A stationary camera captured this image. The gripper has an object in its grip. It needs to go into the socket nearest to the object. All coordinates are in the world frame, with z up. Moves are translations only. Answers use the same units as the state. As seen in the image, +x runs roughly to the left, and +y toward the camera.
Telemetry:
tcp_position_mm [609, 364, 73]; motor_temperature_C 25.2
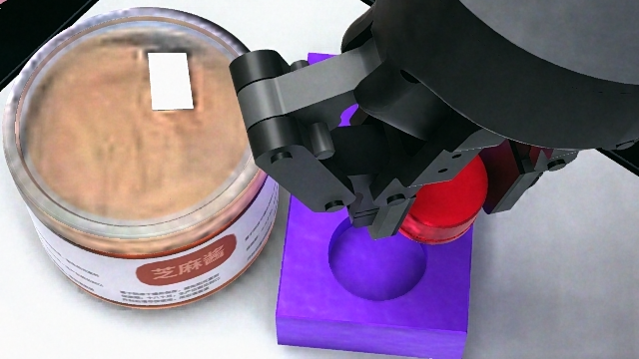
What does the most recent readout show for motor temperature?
25.2 C
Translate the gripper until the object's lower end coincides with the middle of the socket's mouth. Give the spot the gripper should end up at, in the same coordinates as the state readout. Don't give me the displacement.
[623, 367, 36]
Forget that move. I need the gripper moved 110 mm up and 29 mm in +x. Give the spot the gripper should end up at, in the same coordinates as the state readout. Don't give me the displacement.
[638, 364, 183]
